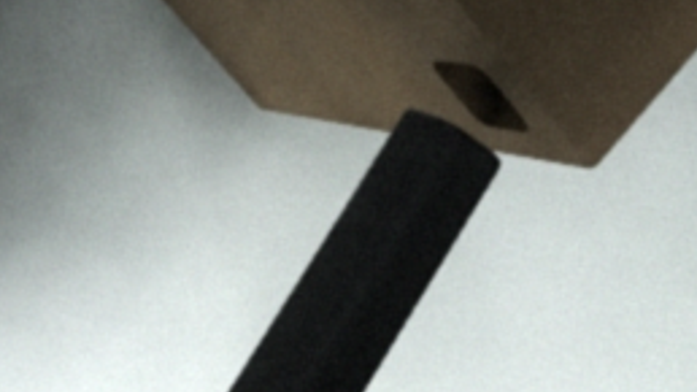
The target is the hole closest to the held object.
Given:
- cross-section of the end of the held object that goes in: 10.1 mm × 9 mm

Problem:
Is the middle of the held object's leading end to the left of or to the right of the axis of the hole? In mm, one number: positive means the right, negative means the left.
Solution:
0.7
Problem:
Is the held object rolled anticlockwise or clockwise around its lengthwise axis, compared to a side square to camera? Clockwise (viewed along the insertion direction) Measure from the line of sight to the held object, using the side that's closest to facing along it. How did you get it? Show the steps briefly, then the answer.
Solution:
Across its leading end, its midline runs from (426, 110) to (485, 153)
Square to the camera, that would run from (419, 109) to (493, 155)
So it's rolled about 33° clockwise
Answer: clockwise
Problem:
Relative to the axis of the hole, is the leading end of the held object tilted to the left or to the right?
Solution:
left
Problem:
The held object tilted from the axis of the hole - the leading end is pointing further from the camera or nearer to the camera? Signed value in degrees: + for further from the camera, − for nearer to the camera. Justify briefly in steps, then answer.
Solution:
If it were straight, the held object would be seen about 72° from end-on
It's seen about 83° from end-on
Its rear end leans 83 - 72 = 11° further from the camera, so its leading end points nearer to the camera
Answer: -11
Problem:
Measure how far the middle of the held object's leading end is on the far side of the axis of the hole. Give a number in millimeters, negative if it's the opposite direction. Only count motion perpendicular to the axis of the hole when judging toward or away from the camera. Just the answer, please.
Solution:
-5.2
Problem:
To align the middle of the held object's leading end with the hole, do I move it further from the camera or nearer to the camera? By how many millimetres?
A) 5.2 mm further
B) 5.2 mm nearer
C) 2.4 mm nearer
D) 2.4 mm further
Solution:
A
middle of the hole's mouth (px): (480, 96)
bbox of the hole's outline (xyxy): [426, 60, 535, 134]
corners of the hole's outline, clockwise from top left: (426, 60), (479, 64), (535, 134), (480, 125)
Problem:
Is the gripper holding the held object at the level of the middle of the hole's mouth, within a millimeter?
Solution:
no
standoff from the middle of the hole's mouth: 6.4 mm
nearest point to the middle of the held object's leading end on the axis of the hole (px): (441, 138)
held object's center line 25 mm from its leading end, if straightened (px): (294, 310)
